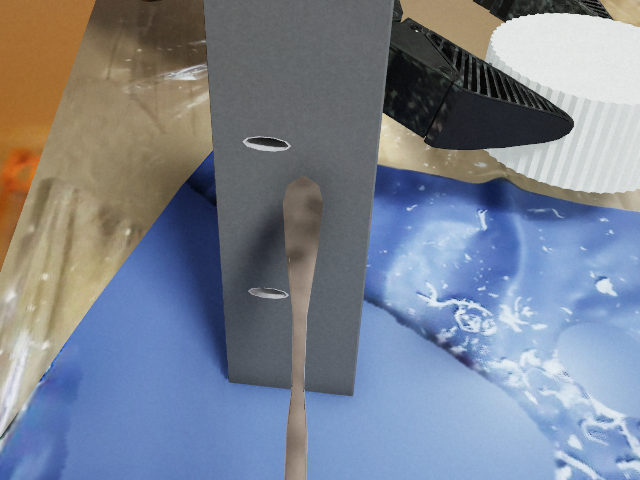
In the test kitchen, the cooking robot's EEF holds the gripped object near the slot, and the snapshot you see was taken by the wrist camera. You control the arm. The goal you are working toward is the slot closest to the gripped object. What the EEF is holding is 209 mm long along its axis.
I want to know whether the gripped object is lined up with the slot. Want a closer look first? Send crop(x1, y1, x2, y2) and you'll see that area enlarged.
crop(230, 90, 420, 280)
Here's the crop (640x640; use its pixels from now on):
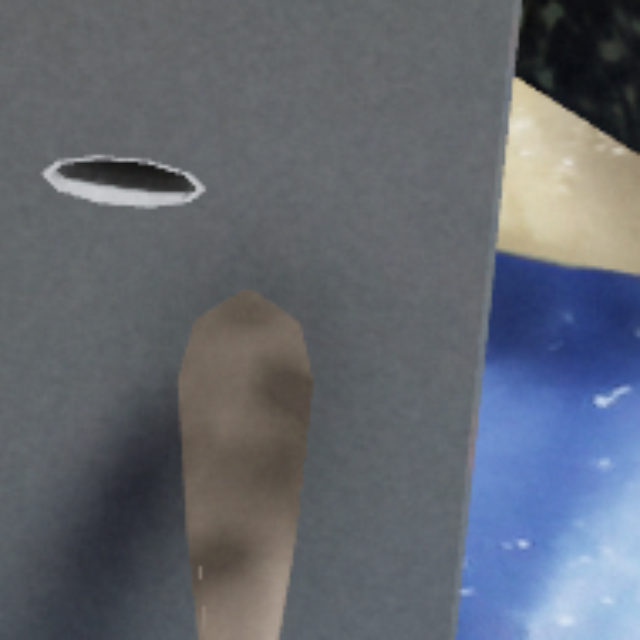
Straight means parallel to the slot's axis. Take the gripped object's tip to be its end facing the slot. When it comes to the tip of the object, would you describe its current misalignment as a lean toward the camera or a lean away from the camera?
Toward
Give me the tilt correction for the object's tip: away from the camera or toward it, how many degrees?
Away from the camera, 6°
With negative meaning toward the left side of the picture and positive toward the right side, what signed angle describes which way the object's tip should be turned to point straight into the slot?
+8°
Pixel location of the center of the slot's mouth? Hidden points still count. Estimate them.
(123, 181)
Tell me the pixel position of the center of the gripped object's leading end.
(247, 293)
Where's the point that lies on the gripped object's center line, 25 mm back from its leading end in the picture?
(242, 549)
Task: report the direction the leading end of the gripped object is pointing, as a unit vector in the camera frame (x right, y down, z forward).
[0.00, -0.74, 0.68]
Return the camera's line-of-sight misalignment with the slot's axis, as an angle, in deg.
34°
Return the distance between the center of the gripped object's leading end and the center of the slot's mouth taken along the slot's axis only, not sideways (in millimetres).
10.6 mm
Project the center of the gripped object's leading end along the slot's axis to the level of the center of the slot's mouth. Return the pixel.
(265, 215)
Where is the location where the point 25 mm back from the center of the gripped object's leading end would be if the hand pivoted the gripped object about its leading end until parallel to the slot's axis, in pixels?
(198, 509)
